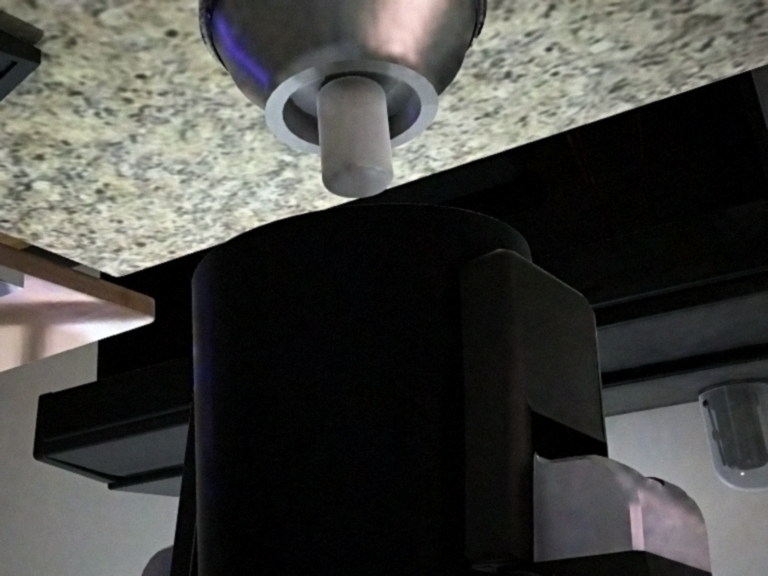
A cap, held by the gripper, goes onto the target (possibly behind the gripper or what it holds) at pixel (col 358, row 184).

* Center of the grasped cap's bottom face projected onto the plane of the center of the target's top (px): (353, 171)

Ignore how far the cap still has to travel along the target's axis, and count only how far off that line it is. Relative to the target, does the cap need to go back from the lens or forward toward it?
Back from the lens, 4.7 mm.

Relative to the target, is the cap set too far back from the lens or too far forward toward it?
Too far forward toward the lens, 4.7 mm.
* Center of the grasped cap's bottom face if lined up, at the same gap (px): (367, 288)
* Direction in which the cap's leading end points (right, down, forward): [-0.10, -0.93, 0.35]
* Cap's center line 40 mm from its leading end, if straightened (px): (386, 549)

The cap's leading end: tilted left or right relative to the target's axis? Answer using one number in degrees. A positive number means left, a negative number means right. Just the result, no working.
0
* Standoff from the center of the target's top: 18.6 mm
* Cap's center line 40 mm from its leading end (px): (388, 549)

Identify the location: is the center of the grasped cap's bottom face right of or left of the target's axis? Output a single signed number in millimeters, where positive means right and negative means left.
-0.6

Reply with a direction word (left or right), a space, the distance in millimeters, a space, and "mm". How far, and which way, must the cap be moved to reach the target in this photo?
right 0.6 mm
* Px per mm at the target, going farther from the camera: 2.8
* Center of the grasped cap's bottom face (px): (362, 278)
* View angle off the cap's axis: 69 degrees
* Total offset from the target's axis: 4.7 mm
